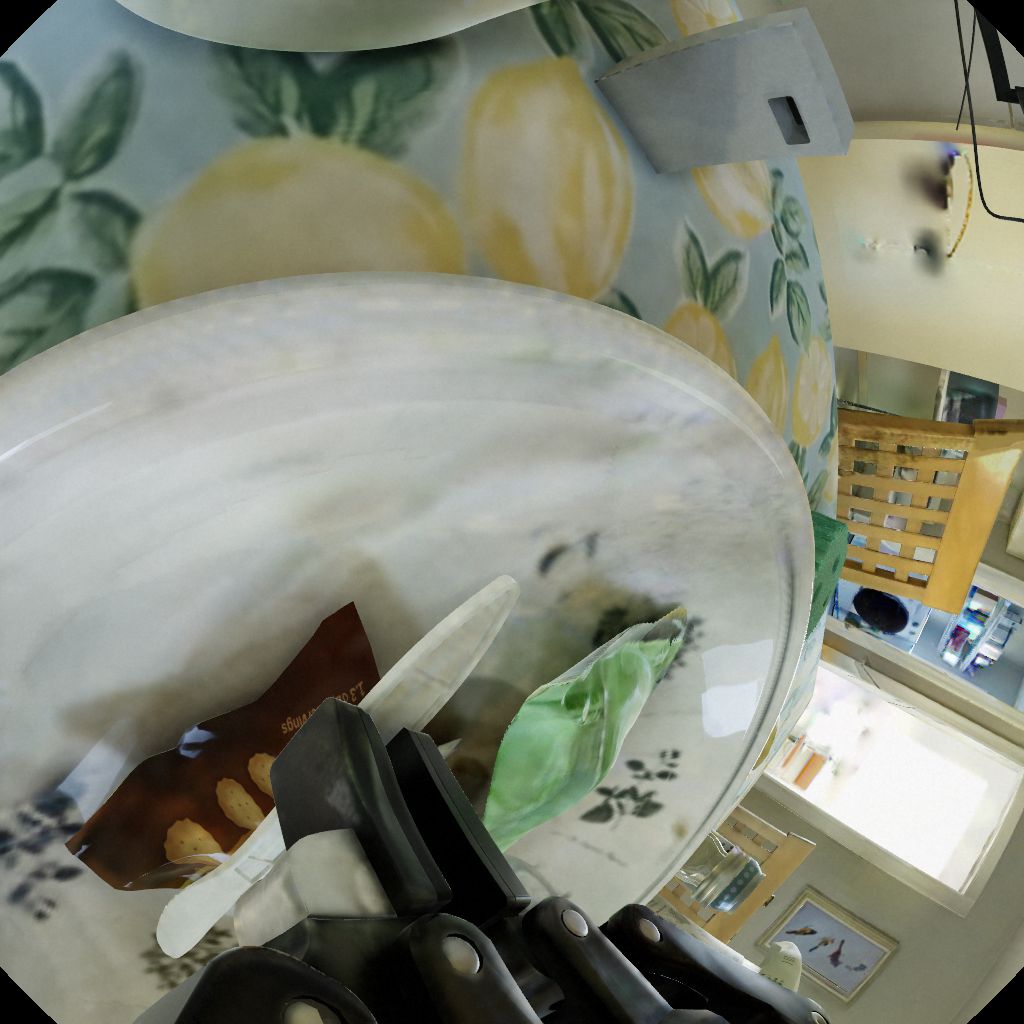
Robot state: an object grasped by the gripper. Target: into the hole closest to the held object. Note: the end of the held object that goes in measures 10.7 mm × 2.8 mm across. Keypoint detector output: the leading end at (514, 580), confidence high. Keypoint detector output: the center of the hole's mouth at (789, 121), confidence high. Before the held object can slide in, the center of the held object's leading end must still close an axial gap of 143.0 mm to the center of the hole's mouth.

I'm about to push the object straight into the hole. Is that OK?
No. Tilt the object's tail end 8° to the right, pivoting on its leading end. Roll it 5° clockwise, as seen from its tail end. Then push it straight in.

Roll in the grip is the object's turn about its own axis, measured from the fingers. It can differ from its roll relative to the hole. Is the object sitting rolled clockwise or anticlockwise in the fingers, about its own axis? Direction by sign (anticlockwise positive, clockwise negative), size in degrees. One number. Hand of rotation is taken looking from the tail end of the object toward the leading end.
+1
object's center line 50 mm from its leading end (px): (330, 781)
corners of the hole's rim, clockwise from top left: (766, 99), (792, 95), (811, 143), (786, 145)
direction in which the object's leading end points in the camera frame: [0.66, -0.75, 0.05]
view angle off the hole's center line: 28°
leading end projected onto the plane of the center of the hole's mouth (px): (790, 120)
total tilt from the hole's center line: 8°
